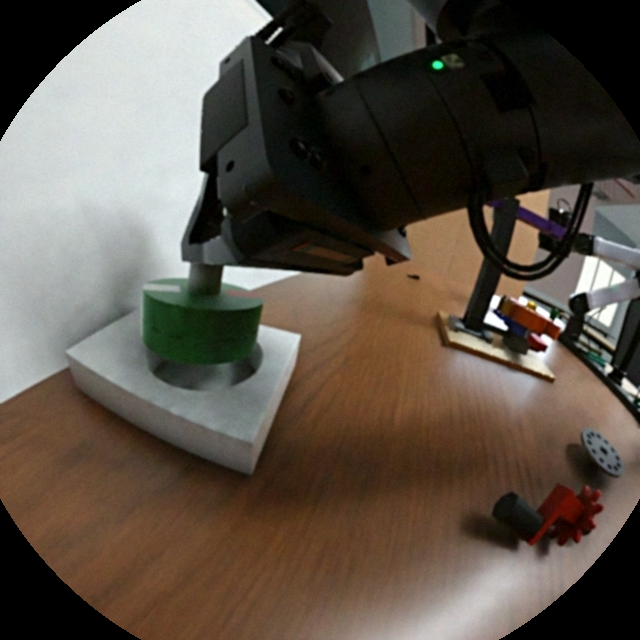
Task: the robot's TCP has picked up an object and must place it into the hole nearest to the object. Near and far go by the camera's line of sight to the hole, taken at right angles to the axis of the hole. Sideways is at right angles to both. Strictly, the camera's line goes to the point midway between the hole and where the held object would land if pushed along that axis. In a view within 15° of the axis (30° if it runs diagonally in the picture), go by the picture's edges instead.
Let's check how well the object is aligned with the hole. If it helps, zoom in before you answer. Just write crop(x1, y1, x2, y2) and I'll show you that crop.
crop(80, 110, 400, 430)
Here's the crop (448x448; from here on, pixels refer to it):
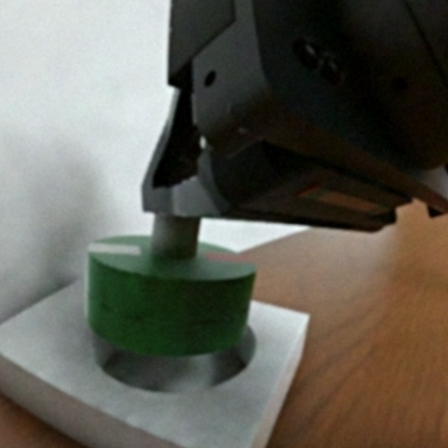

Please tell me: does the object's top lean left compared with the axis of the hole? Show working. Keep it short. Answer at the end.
Lower end at [166, 316]
50 mm back along its center line: [180, 199]
If it were straight, that would be at [170, 200]
The difference has a component of 10.0 px right
At about 2.48 px/mm, that's 10.0 / 2.48 = 4.0 mm
Its top leans asin(4.0 / 50) = 5° that way, so its lower end points left
Answer: no

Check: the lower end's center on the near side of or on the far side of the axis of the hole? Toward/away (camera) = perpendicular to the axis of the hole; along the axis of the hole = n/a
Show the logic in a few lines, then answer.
Lower end at [166, 316], hole at [173, 336]
Gap along the axis ≈ 8.2 mm
Pushed straight in, it lands at [167, 332]
Its miss has a component of 3.7 px to the far side
Scale that way ≈ 1.21 px/mm
Offset = 3.7 / 1.21 = 3.1 mm
Answer: far side

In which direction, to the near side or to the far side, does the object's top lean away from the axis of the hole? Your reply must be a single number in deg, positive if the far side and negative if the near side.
6
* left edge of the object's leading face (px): [87, 309]
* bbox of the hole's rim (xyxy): [90, 297, 256, 392]
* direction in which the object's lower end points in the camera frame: [-0.23, 0.94, 0.26]
